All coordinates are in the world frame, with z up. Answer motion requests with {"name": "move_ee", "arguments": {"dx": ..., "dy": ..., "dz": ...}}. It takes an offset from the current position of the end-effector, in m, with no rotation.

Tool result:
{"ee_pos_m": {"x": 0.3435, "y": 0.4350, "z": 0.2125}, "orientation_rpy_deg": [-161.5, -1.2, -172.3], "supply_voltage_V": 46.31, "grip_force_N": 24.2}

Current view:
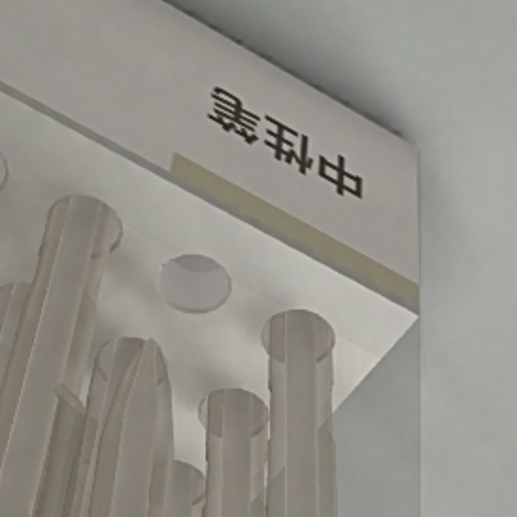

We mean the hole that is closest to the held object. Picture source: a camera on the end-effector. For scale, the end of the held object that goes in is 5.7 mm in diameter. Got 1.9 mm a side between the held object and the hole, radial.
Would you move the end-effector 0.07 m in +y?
{"name": "move_ee", "arguments": {"dx": 0.0000, "dy": 0.0700, "dz": 0.0000}}

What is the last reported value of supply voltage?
46.31 V

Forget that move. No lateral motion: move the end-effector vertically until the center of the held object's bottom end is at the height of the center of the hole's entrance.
{"name": "move_ee", "arguments": {"dx": 0.0000, "dy": 0.0000, "dz": -0.0166}}
